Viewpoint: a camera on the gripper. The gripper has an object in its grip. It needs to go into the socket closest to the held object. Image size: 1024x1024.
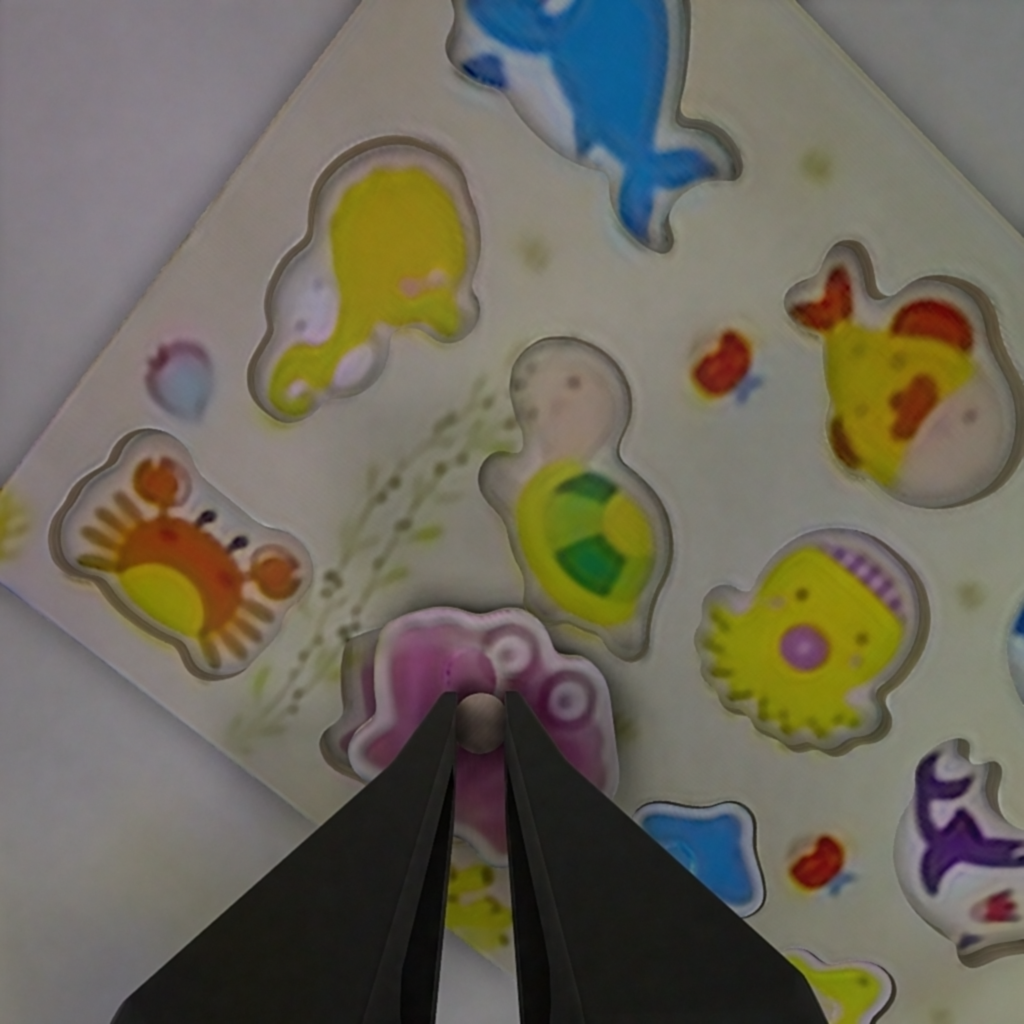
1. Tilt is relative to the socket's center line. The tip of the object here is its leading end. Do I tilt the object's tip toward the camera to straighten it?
Yes.

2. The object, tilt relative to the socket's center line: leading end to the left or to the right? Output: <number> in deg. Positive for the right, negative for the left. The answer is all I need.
-2

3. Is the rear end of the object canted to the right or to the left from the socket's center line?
Right

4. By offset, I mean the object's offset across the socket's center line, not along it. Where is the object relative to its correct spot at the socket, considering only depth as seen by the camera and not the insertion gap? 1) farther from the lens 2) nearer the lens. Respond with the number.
2

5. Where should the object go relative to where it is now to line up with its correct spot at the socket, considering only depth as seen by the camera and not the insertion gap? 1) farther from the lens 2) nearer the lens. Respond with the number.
1

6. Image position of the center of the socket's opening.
[446, 729]

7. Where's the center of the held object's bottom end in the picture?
[488, 720]

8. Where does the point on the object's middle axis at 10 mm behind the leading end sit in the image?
[490, 736]

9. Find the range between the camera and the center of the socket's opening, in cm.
14.5 cm

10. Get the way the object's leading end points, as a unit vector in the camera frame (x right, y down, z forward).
[-0.08, 0.05, 1.00]

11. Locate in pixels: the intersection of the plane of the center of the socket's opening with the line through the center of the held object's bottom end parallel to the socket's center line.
[489, 700]
